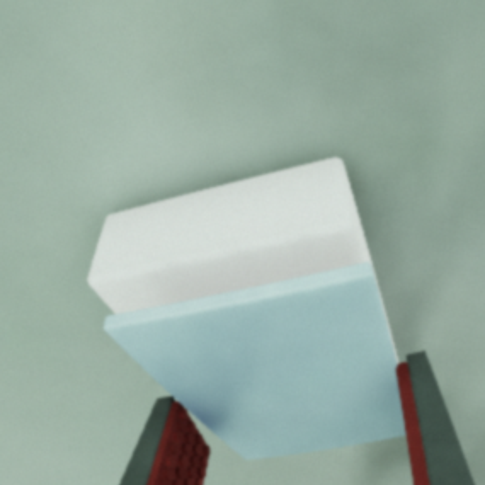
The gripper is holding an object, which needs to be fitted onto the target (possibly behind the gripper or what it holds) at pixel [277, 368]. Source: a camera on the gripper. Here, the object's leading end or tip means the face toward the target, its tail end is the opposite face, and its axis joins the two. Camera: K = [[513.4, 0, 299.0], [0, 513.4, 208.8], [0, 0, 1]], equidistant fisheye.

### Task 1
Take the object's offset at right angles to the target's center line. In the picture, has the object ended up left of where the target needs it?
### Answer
No

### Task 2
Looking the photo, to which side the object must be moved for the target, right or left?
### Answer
Left

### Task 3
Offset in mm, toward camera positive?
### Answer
16.4 mm
